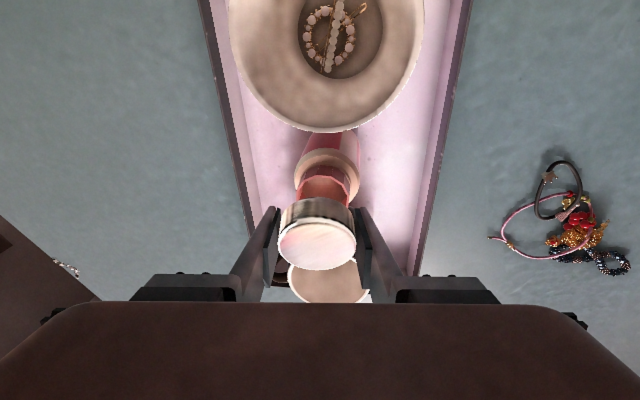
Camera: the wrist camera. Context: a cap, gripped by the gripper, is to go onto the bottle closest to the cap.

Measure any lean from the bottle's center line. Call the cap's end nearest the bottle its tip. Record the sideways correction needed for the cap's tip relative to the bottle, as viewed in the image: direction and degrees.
Right, 9°
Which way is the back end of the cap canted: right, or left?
It's canted right.
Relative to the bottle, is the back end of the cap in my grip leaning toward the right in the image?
Yes
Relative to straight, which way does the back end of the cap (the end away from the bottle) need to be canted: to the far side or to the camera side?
Camera side
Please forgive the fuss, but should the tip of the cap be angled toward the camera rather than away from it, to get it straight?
No
